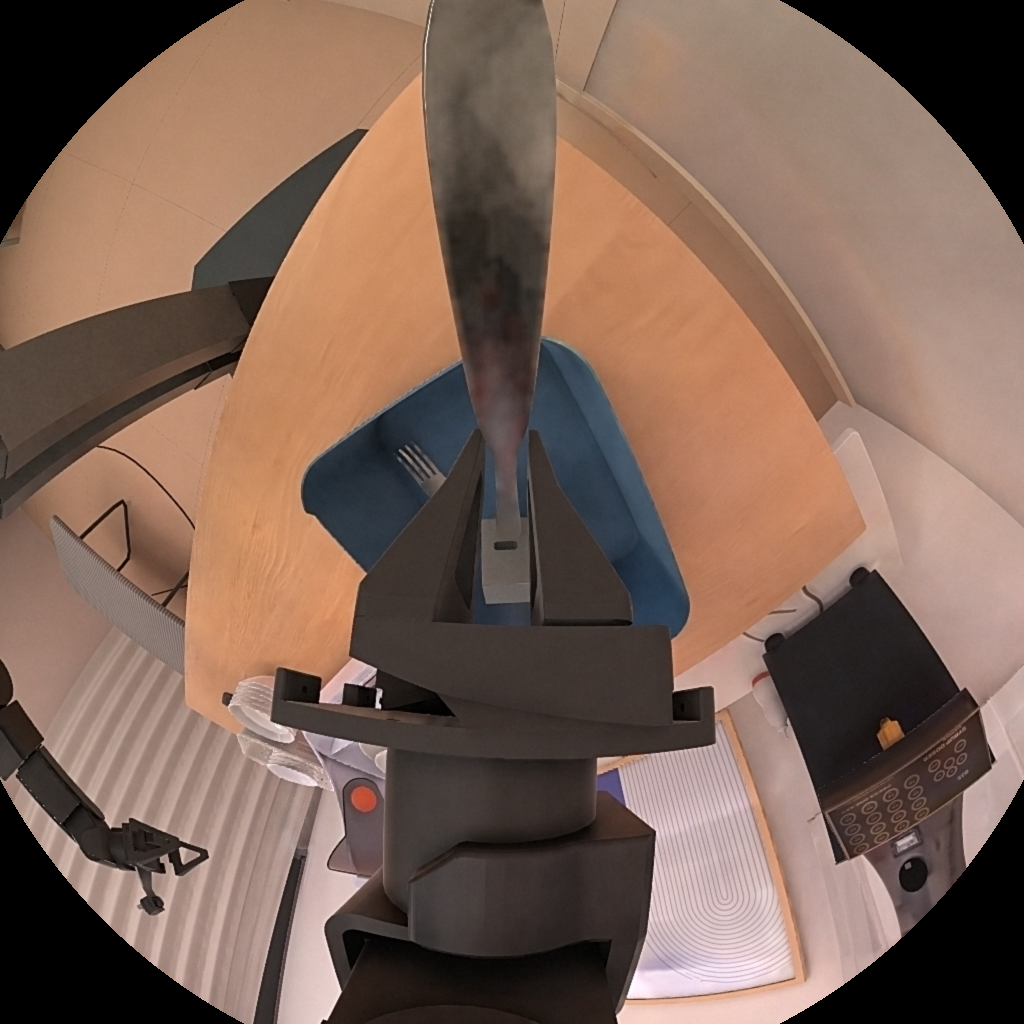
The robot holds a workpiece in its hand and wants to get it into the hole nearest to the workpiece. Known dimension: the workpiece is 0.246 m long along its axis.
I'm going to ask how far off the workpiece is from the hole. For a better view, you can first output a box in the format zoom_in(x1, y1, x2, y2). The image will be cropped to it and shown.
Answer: zoom_in(470, 470, 580, 580)
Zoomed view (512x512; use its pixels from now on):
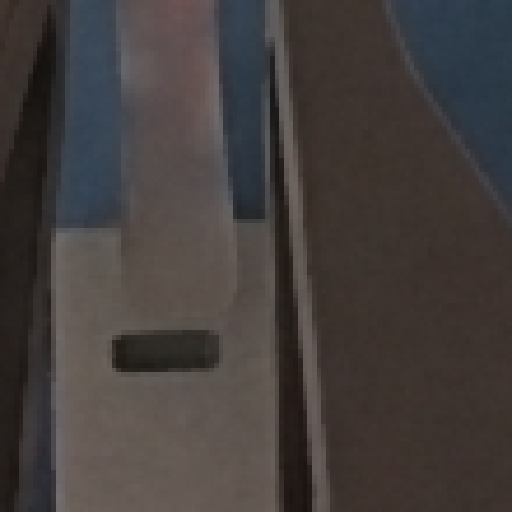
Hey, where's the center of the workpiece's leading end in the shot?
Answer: (180, 308)
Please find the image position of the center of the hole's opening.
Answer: (166, 351)
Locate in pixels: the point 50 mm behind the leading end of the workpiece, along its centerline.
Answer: (175, 192)
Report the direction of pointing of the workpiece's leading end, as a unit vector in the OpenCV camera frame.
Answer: [0.00, 0.30, 0.95]
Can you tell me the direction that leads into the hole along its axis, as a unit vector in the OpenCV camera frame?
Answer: [0.00, 0.49, 0.87]
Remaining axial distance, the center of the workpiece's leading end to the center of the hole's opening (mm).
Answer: 17.3 mm
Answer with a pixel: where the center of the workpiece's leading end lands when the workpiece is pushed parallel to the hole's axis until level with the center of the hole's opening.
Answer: (181, 362)
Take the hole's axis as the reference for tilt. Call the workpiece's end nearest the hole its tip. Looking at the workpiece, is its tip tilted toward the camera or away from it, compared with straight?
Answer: away
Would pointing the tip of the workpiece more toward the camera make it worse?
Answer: No
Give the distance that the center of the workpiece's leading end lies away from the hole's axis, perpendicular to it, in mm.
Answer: 2.7 mm
